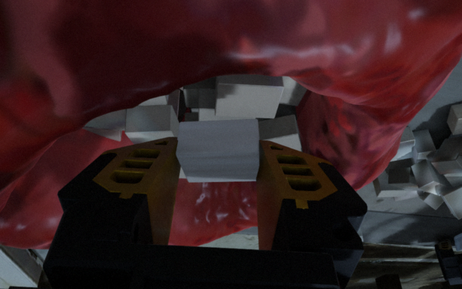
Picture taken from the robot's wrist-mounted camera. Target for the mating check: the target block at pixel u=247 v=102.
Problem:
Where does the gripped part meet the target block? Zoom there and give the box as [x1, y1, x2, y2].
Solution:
[90, 0, 330, 240]
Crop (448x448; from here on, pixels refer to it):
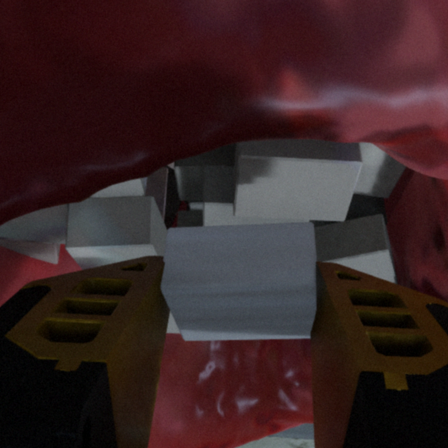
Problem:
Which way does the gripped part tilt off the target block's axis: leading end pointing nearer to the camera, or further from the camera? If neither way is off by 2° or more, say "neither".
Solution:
neither
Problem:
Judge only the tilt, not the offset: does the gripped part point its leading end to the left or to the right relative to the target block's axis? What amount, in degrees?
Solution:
3.3° right
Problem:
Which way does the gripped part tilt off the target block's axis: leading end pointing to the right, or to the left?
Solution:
Right
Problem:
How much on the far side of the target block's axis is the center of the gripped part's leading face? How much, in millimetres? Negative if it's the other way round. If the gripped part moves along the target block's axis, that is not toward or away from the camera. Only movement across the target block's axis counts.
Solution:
-12.8
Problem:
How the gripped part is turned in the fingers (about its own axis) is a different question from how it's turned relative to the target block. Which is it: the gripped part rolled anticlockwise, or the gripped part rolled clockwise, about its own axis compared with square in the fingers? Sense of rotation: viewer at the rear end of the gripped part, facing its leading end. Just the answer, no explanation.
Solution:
Anticlockwise
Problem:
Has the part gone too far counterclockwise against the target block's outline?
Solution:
Yes
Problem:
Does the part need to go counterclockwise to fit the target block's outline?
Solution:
No
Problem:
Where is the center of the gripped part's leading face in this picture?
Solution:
(246, 255)
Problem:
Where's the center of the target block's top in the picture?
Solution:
(295, 191)
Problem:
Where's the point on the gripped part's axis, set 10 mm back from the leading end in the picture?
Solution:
(244, 288)
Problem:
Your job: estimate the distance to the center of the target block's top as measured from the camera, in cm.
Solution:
20.4 cm
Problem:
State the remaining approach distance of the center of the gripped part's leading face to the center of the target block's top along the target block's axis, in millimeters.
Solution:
32.0 mm
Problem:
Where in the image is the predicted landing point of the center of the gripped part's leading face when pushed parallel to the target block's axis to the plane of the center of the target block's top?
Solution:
(246, 163)
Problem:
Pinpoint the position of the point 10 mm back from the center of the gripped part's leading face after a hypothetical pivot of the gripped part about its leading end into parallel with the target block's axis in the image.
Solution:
(247, 288)
